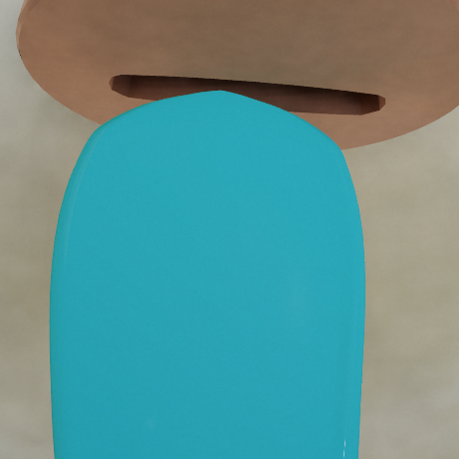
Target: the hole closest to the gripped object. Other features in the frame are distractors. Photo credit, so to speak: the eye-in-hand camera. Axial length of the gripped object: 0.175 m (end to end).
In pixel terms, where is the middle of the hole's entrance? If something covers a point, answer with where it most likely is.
(250, 96)
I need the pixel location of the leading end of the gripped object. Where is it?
(218, 101)
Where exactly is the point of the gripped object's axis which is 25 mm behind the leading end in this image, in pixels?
(211, 377)
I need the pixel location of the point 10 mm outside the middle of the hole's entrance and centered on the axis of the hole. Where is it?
(246, 198)
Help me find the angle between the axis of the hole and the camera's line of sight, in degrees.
68.2 degrees
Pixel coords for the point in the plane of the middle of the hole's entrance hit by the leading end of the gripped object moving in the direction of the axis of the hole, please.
(218, 93)
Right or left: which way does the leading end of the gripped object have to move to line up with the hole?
right
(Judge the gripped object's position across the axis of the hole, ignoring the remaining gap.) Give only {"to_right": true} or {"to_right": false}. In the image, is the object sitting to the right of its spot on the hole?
{"to_right": false}
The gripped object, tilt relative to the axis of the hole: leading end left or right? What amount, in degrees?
left, 1.9 degrees
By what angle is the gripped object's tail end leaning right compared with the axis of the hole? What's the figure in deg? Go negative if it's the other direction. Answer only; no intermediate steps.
1.9
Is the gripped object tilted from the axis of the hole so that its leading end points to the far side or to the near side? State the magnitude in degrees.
far side, 8.3 degrees
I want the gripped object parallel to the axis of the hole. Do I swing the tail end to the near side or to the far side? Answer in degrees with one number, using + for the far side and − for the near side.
8.3
